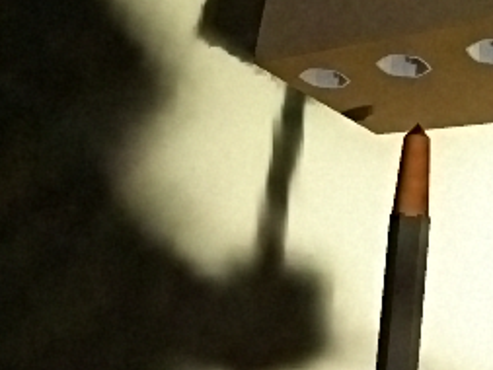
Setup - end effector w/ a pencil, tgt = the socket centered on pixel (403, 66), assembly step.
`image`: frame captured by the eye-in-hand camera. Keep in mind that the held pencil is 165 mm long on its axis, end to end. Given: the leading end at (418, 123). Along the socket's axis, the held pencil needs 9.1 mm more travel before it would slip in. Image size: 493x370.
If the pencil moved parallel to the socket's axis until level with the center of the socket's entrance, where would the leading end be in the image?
(422, 79)

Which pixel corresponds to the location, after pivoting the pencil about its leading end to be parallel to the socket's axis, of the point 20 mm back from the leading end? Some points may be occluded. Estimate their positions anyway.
(408, 224)

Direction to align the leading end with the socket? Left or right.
left

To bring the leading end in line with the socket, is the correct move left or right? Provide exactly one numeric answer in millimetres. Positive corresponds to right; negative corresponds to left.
-4

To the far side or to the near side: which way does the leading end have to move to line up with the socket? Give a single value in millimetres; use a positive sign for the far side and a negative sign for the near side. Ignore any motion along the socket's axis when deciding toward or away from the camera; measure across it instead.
-6

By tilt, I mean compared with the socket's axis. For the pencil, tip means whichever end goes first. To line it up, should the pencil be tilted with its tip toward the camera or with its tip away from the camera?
Tilt it 5° with its tip away from the camera.
